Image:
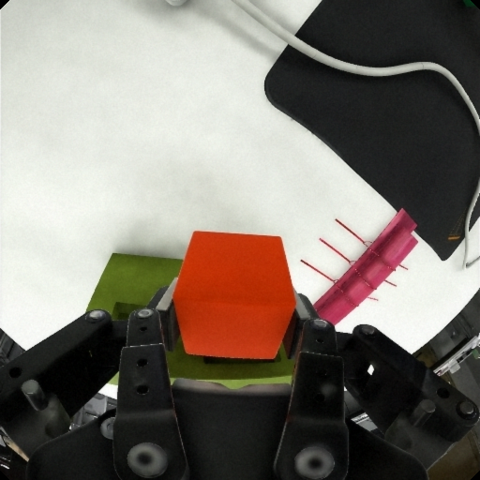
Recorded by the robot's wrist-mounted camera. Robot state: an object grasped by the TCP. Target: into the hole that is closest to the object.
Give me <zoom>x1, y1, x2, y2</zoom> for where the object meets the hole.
<zoom>150, 210, 350, 410</zoom>
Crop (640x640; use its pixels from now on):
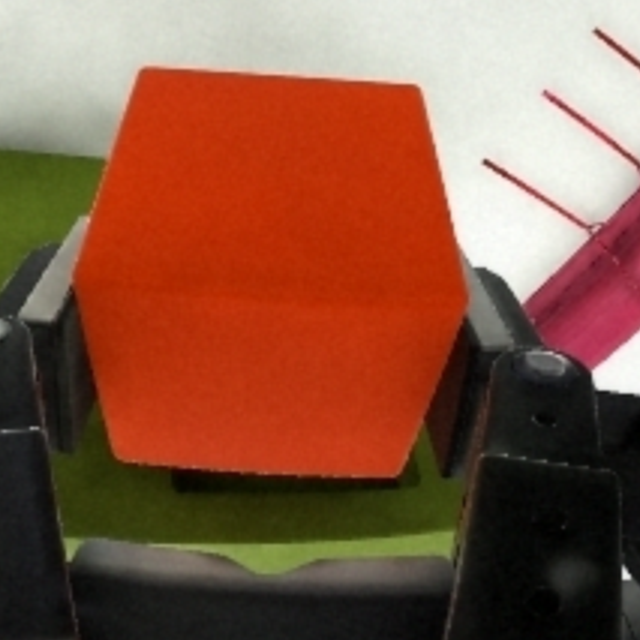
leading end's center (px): (262, 362)
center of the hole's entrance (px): (288, 389)
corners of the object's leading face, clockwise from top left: (152, 259), (381, 273), (401, 480), (112, 464)
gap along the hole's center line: 19.4 mm
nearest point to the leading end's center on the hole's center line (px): (305, 337)
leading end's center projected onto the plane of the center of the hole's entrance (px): (248, 413)
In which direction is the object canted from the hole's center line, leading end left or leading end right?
right
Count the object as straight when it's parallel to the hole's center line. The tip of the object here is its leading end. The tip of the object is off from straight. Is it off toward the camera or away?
away
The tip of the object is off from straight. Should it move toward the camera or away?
toward
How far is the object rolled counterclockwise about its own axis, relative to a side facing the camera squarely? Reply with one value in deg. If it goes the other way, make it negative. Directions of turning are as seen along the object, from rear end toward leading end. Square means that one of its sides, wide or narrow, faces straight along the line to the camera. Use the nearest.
1
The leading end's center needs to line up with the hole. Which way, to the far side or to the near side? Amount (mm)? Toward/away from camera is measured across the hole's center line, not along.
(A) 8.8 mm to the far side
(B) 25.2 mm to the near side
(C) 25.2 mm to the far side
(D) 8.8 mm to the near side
A
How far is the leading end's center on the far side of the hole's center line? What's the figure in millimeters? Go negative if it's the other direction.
-8.8
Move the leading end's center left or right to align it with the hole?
right
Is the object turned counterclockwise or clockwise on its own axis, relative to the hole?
clockwise
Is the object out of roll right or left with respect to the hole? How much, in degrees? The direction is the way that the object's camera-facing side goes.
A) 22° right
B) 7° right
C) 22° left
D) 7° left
D
